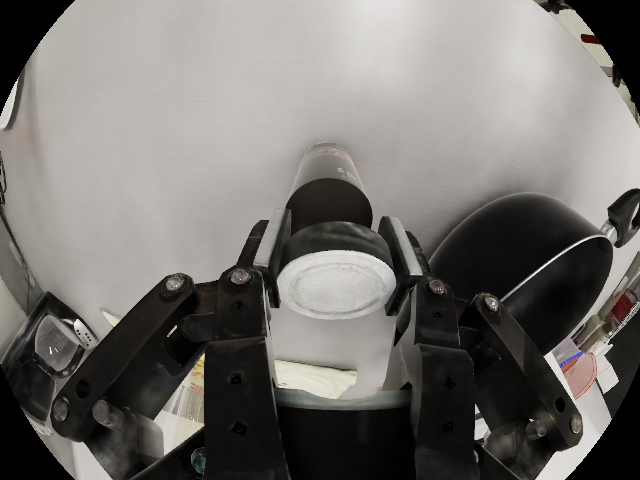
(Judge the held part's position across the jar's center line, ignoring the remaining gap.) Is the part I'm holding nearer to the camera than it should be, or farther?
It's farther than it should be.

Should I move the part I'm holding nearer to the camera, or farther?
I should move it nearer.

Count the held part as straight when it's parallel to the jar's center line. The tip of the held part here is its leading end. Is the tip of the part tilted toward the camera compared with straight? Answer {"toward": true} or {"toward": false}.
{"toward": true}

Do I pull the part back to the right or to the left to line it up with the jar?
left
